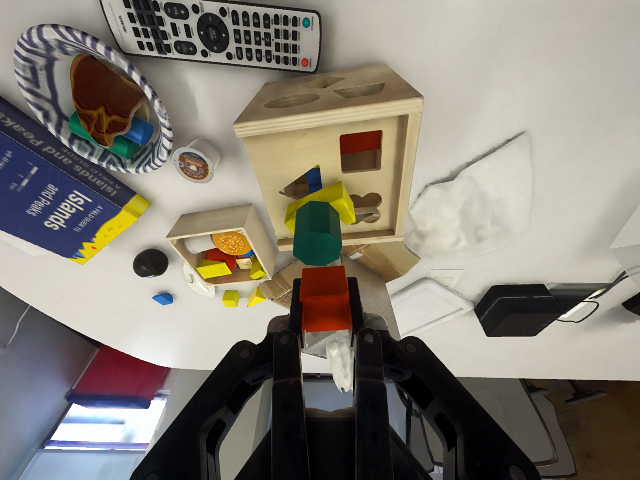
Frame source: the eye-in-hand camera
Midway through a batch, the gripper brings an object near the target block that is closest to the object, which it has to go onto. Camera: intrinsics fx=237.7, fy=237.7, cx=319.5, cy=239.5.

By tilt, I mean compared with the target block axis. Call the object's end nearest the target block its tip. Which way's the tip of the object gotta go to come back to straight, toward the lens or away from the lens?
Toward

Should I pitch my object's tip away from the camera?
No.

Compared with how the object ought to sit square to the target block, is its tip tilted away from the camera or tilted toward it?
Away from the camera

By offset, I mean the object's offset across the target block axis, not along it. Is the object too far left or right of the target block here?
right

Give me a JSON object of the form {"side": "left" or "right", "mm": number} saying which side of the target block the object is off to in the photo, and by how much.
{"side": "right", "mm": 6.0}

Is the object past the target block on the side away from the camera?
Yes

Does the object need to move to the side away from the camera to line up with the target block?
No

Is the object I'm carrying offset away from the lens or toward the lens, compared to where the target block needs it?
It's offset away from the lens.
